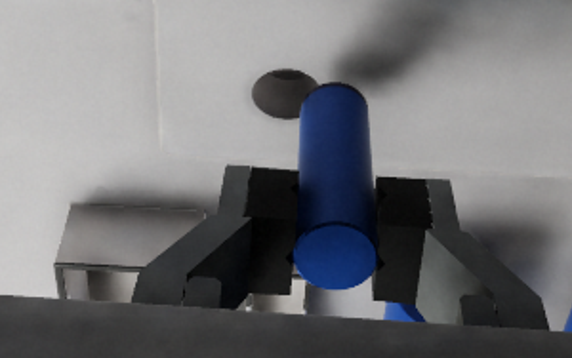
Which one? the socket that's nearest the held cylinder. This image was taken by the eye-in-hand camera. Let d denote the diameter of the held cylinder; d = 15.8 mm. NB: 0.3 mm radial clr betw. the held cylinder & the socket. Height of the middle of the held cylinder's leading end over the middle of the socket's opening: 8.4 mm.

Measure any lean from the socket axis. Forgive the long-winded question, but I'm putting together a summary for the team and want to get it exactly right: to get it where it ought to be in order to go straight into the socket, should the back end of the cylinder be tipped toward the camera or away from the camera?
Away

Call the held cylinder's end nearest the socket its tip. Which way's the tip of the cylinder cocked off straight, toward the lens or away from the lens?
Away

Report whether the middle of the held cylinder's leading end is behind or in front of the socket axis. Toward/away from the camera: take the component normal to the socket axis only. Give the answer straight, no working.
In front

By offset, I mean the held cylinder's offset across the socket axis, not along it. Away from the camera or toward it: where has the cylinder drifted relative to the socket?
Toward it

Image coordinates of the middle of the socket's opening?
x=286, y=95

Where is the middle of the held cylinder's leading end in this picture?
x=334, y=110

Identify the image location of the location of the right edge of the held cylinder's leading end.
x=368, y=111

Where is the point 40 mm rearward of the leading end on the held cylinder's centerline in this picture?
x=335, y=225

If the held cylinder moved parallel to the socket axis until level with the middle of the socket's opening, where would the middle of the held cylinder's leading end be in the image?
x=334, y=84

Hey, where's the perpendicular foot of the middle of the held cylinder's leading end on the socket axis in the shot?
x=285, y=121

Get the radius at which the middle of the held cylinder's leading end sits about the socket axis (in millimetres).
12.0 mm
